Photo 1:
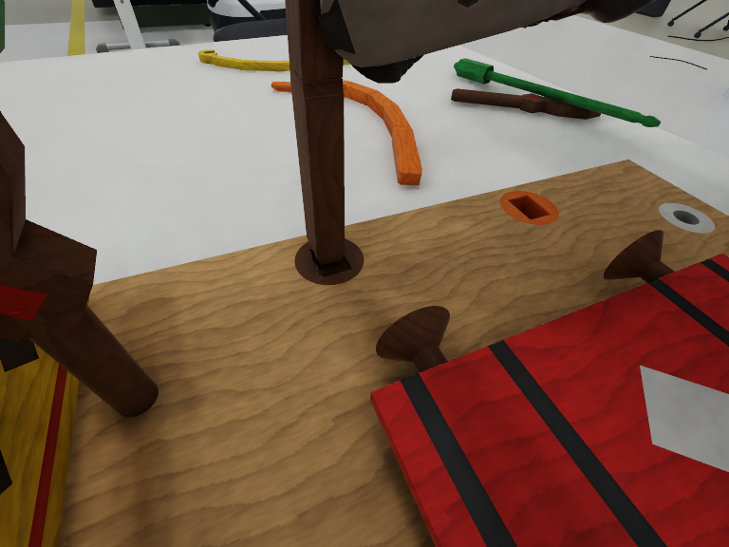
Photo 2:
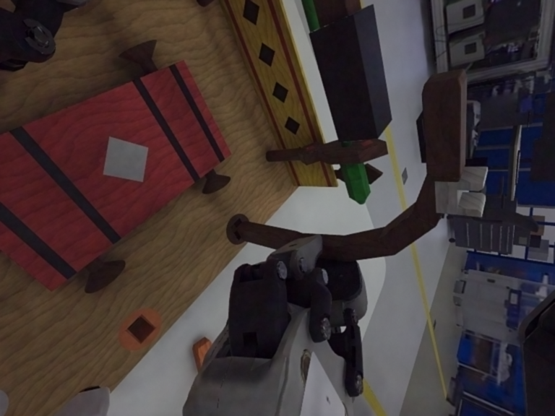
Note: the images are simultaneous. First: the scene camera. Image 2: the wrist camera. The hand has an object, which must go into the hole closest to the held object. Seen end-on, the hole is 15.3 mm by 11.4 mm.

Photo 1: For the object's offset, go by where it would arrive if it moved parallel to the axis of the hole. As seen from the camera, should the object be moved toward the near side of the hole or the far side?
near
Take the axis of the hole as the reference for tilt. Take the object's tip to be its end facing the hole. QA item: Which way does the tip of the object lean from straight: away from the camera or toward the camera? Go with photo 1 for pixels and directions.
The tip leans 2° toward the camera.
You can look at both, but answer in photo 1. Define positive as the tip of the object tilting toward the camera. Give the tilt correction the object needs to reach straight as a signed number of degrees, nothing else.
-2
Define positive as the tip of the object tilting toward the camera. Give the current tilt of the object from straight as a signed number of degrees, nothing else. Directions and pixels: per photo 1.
2
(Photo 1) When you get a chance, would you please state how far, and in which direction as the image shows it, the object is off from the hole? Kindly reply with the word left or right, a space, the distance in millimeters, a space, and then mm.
left 1.4 mm
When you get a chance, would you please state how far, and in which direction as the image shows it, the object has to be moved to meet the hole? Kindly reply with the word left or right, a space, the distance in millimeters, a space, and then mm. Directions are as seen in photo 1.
right 1.4 mm
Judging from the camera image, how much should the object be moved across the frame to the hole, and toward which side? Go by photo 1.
1.4 mm toward the right
